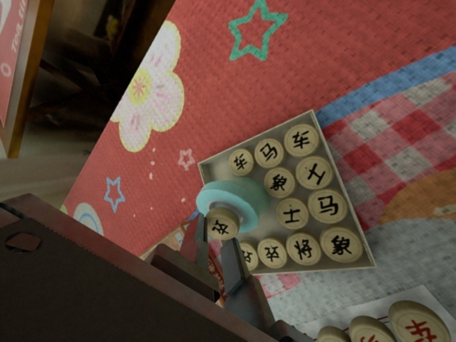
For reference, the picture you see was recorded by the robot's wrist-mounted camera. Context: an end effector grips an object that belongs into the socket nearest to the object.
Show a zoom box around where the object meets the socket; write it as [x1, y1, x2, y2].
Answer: [180, 150, 280, 250]
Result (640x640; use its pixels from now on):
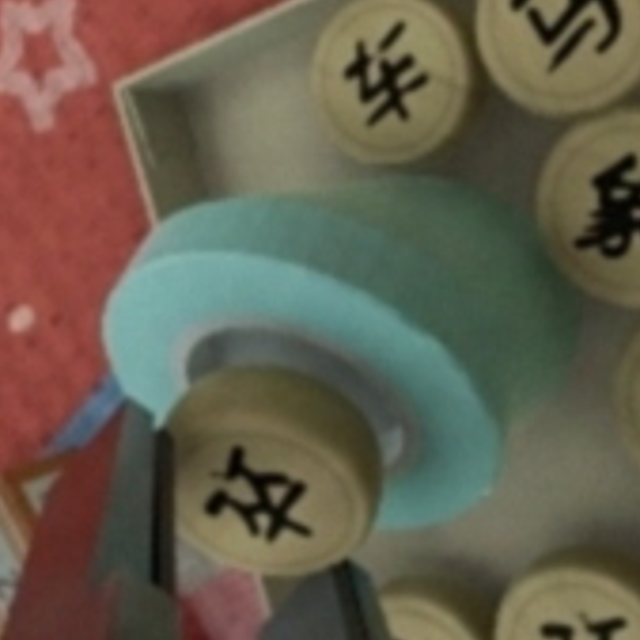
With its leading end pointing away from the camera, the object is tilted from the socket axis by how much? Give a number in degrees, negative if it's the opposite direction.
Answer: 14
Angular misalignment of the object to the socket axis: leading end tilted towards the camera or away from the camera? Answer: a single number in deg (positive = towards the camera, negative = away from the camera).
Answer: -14
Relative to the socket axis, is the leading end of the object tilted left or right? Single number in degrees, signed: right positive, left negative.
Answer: -6
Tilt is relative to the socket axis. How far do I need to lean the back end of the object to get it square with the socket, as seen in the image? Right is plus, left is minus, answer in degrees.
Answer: -6°
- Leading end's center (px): x=277, y=437
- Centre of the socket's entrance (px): x=291, y=406
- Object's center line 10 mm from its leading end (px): x=261, y=497
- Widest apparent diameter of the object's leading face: 210 px
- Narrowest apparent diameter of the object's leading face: 150 px
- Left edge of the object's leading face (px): x=178, y=401
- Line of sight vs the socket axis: 59 degrees
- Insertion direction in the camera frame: [0.34, -0.64, 0.69]
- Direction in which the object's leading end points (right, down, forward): [0.17, -0.50, 0.85]
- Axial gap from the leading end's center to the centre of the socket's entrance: 5.2 mm
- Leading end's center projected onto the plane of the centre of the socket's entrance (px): x=291, y=404
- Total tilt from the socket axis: 16 degrees
